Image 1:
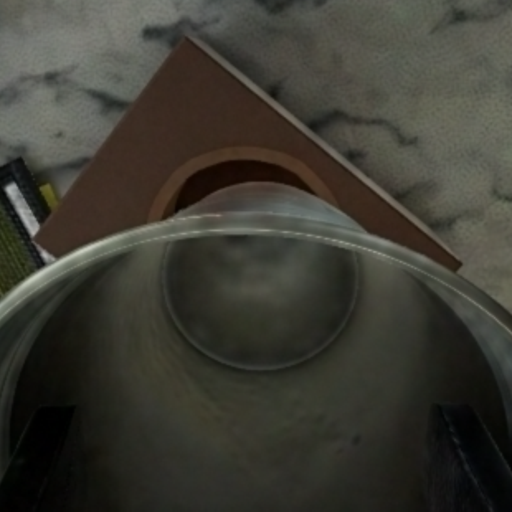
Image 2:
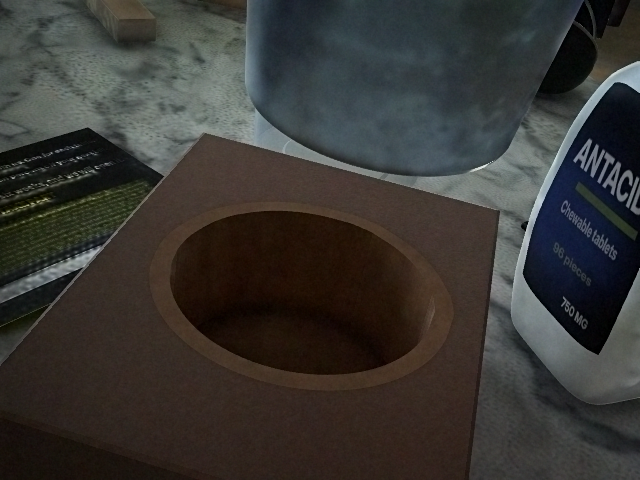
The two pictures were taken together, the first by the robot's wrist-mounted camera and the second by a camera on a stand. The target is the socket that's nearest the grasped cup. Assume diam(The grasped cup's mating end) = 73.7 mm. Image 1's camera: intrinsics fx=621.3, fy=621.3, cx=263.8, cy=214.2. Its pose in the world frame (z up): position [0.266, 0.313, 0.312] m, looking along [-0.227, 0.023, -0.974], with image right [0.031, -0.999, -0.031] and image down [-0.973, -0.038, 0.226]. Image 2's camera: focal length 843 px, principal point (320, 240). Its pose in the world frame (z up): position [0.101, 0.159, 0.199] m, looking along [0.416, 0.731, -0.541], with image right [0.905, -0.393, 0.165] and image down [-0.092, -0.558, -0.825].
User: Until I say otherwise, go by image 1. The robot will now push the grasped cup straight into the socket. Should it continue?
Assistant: Not yet. Move the grasped cup 7.8 mm left and 7.6 mm to the far side. Then guide it straight in.
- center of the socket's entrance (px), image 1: (245, 246)
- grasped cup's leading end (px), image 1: (262, 275)
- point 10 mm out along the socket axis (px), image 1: (244, 253)
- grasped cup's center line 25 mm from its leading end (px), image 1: (261, 303)
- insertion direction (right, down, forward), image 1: [0.03, -0.23, 0.97]
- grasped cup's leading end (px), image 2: (379, 112)
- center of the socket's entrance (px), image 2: (304, 282)
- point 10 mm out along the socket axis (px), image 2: (310, 253)
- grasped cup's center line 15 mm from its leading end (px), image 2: (393, 53)
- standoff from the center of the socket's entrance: 56.6 mm
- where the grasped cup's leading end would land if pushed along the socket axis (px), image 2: (337, 298)
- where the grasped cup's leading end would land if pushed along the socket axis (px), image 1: (266, 232)
